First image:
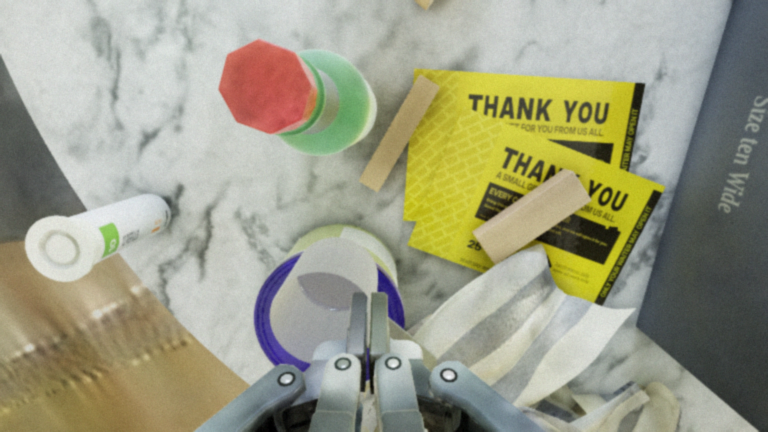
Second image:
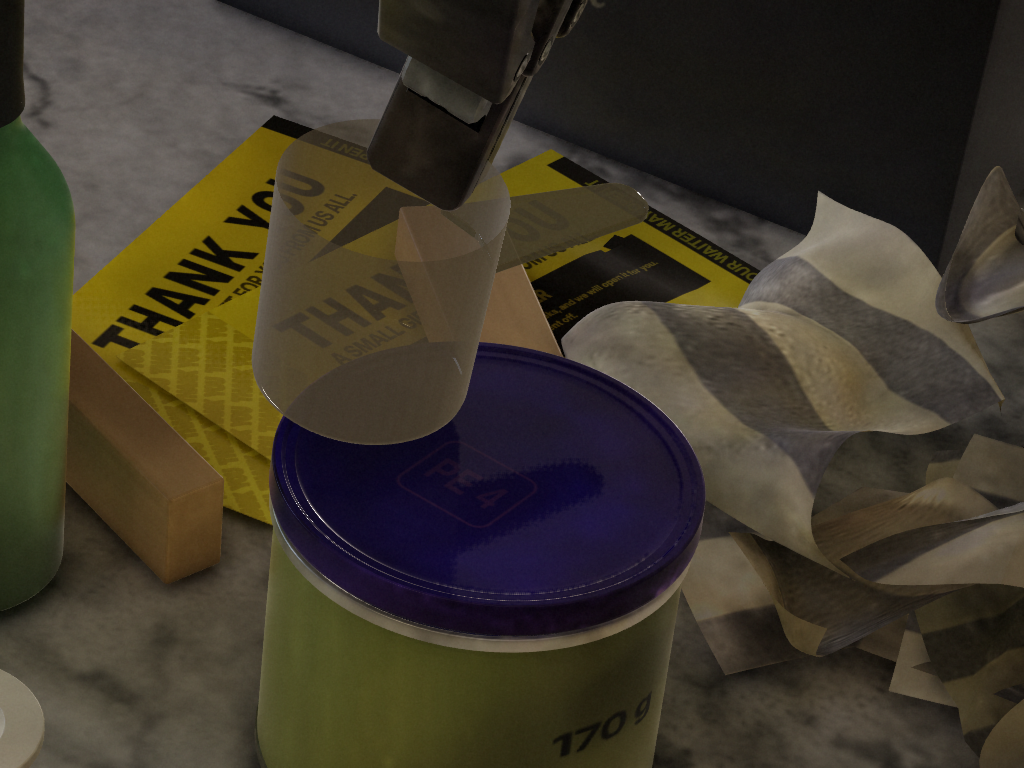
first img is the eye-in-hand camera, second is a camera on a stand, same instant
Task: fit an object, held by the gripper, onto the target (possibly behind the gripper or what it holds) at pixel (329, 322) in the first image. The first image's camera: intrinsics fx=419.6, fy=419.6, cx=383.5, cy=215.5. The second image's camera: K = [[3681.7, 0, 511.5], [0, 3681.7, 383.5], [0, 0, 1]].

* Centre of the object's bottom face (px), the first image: (337, 273)
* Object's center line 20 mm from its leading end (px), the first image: (332, 290)
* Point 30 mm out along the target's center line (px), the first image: (321, 350)
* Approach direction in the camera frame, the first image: [0.00, -0.22, 0.98]
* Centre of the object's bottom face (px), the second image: (358, 379)
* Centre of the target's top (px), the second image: (489, 469)
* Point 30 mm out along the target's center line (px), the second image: (506, 345)
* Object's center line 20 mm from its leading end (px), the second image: (372, 301)
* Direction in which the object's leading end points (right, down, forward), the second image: [-0.17, 0.77, 0.62]
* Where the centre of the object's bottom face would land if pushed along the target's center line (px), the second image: (355, 405)
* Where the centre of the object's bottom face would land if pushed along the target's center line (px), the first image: (338, 269)
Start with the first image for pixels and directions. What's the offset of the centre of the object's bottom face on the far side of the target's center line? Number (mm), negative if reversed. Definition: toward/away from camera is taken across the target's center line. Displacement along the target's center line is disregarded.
-32.3
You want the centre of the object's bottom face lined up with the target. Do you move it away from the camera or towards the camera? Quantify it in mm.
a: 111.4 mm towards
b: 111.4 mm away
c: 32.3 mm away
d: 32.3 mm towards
c
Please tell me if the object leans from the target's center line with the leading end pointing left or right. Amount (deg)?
1° right
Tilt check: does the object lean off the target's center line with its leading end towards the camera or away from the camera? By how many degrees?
5° towards
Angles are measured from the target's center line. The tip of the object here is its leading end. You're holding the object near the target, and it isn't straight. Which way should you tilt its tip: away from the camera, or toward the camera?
away
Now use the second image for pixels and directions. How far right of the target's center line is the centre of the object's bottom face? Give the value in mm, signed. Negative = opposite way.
-28.1
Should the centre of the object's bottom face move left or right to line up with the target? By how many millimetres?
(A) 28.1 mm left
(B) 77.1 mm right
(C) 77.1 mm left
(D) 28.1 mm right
D
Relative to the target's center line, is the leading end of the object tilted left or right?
Left
